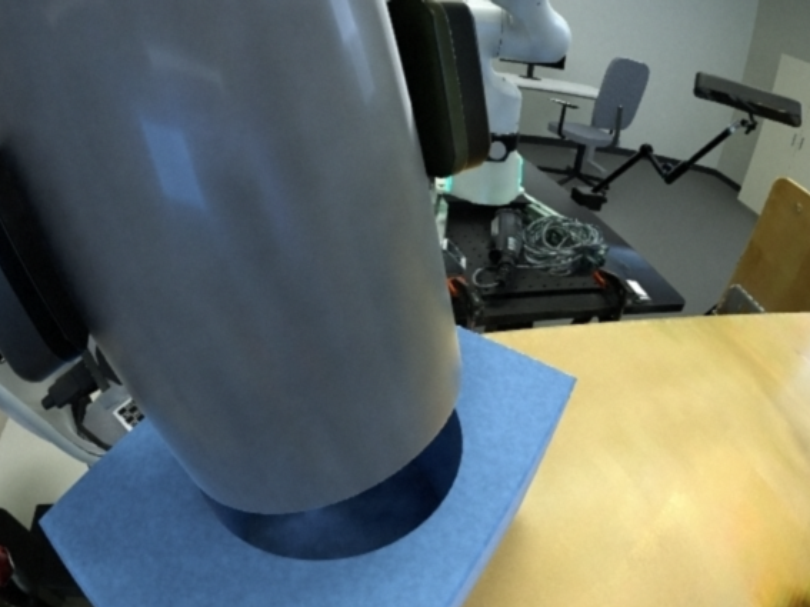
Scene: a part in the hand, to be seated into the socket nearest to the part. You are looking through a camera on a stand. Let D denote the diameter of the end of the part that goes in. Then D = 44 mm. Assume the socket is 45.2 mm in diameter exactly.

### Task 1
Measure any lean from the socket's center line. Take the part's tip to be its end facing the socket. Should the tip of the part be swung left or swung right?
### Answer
It should be swung left.

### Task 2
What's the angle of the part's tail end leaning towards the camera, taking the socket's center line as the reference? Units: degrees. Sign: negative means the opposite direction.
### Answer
-10
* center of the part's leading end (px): (314, 392)
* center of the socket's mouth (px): (324, 431)
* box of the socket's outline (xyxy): [194, 342, 462, 559]
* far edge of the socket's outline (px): (307, 344)
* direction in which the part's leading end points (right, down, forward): [0.21, 0.71, 0.67]
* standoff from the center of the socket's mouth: 9.4 mm
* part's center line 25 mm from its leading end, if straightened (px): (288, 240)
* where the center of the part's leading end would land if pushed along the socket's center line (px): (322, 431)
